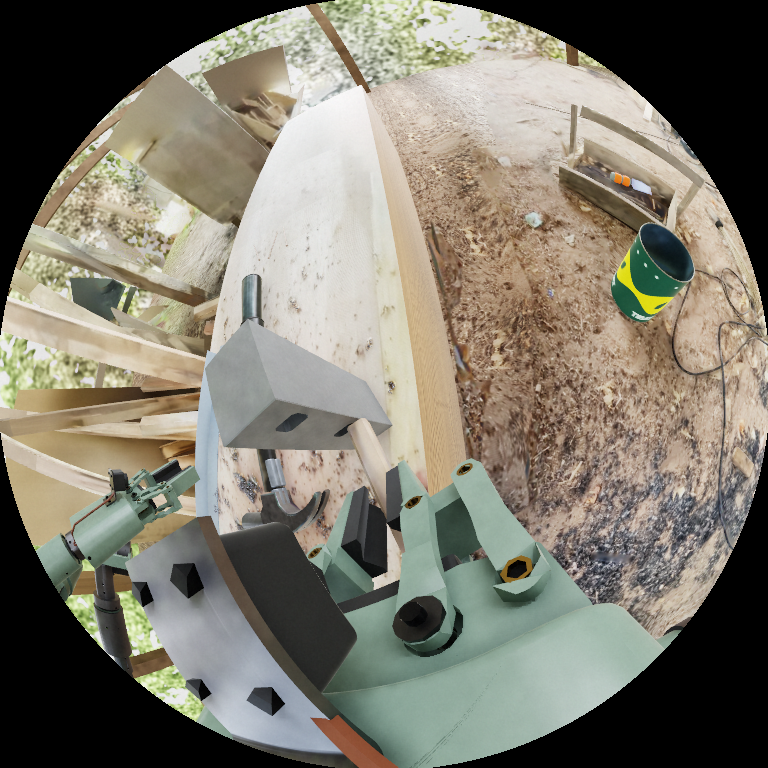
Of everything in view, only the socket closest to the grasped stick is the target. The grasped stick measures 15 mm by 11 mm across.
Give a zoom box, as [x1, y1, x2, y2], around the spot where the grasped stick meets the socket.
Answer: [320, 400, 420, 500]
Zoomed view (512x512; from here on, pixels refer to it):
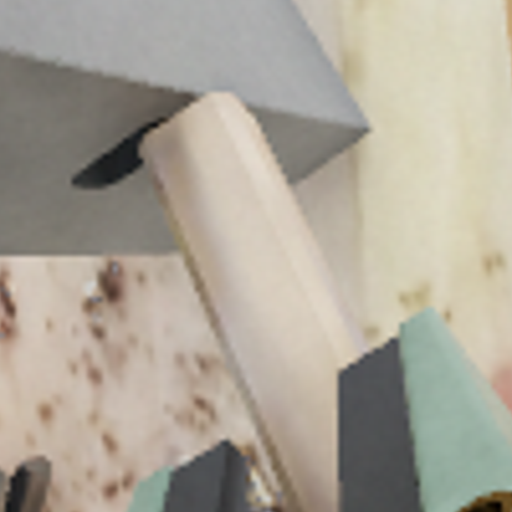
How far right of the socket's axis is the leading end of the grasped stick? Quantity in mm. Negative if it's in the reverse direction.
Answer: 9.2
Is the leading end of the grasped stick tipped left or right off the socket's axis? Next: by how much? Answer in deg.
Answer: right, 4.8 degrees
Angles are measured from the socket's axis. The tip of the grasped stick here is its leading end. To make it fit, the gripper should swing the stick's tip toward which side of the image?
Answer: Left
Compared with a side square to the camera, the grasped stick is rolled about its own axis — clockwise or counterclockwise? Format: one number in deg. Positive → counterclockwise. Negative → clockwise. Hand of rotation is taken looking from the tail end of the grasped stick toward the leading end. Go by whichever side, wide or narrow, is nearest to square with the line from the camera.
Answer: 14.5
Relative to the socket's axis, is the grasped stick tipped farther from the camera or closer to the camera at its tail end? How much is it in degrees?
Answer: closer, 23.4 degrees
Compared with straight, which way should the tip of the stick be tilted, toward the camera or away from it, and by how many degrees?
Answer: Toward the camera, 23.4°
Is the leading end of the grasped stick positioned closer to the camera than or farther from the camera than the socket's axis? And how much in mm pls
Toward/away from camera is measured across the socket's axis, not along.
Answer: Can't tell exactly from this view: probably between 8.0 mm closer and 3.0 mm farther. I'd look again from closer, or from another side.
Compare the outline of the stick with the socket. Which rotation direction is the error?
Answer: Clockwise
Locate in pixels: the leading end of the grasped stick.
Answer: (196, 134)
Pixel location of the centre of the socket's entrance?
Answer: (131, 154)
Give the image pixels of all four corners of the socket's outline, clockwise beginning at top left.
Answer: (60, 185), (156, 116), (200, 123), (109, 189)
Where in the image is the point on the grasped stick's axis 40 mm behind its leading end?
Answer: (303, 366)
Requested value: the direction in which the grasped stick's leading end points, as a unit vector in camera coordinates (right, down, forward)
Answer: [-0.37, -0.59, 0.72]
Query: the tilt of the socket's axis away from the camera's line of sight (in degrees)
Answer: 72.3 degrees
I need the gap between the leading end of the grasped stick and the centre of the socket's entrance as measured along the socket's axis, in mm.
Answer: 3.3 mm
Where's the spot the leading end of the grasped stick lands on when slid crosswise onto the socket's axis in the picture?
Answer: (142, 174)
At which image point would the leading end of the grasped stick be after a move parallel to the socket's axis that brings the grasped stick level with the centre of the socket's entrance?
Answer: (185, 114)
